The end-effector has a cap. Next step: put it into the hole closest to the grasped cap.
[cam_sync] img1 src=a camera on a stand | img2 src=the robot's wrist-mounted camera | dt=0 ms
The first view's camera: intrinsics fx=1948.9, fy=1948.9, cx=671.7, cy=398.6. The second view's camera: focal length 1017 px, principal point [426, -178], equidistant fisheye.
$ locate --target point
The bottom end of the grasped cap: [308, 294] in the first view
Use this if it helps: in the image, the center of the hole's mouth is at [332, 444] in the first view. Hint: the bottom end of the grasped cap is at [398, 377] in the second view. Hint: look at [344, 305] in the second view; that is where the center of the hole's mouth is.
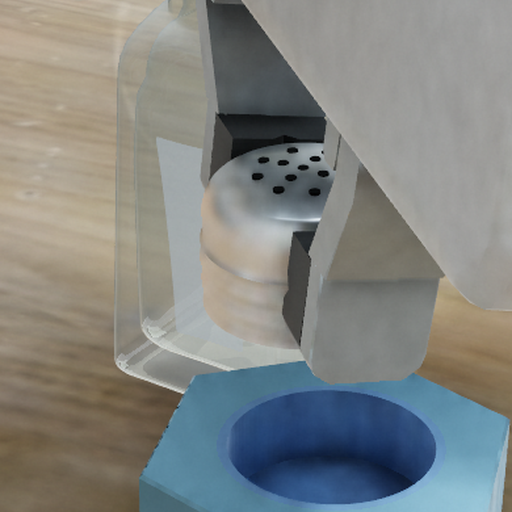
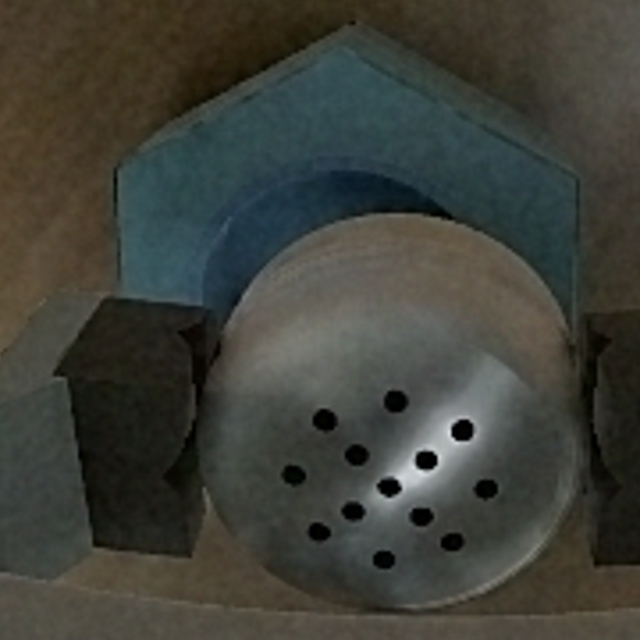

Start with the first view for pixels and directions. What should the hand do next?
Tilt the cap's back end 3.4° right, pivoting on its leading end. Shift the cap 4.6 mm right and 5.7 mm towards the camera. Then slide it straight in.
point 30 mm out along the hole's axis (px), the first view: [338, 283]
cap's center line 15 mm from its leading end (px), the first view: [305, 210]
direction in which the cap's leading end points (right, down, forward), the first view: [-0.07, 0.83, 0.55]
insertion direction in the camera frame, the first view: [-0.12, 0.85, 0.52]
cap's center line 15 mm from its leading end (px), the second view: [393, 445]
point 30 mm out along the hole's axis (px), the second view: [320, 424]
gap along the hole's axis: 24.7 mm
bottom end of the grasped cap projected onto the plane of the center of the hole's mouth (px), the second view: [402, 286]
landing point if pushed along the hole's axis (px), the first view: [304, 425]

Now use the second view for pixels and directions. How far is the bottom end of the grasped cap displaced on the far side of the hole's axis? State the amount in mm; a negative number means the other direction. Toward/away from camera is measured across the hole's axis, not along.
-3.3

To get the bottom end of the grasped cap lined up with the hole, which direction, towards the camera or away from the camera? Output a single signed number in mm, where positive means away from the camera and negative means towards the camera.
+3.3
